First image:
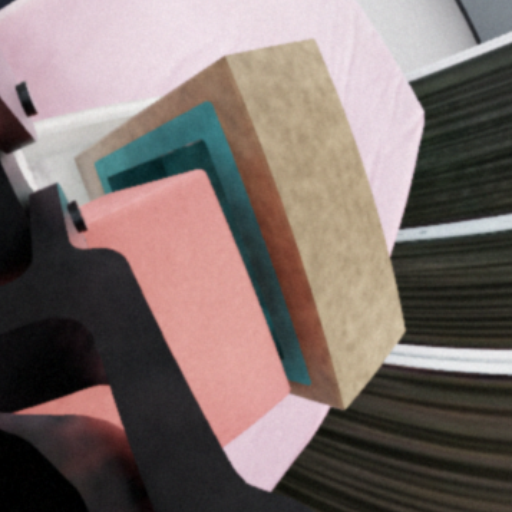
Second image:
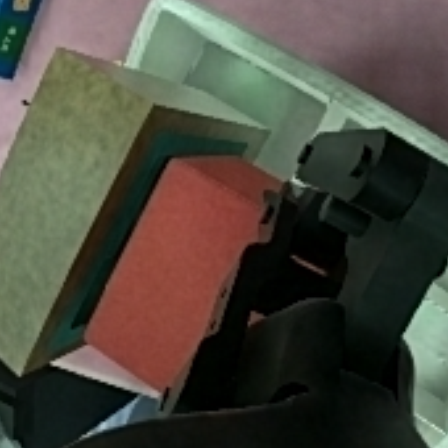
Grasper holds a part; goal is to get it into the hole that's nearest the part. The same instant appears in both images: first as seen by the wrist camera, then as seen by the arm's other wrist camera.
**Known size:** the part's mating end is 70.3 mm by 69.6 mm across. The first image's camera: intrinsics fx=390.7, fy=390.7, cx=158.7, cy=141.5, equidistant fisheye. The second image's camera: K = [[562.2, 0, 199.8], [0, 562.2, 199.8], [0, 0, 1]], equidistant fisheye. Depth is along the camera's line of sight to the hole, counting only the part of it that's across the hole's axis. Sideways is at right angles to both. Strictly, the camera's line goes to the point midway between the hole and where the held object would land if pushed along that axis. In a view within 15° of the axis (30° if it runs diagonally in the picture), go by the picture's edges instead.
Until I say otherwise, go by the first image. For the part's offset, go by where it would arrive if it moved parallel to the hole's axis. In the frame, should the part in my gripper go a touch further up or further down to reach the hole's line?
up

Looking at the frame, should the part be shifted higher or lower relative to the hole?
Higher

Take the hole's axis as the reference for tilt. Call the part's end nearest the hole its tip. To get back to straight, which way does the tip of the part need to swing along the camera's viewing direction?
Away from the camera

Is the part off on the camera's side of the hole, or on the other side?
the camera's side

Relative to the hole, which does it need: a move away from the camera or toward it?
away
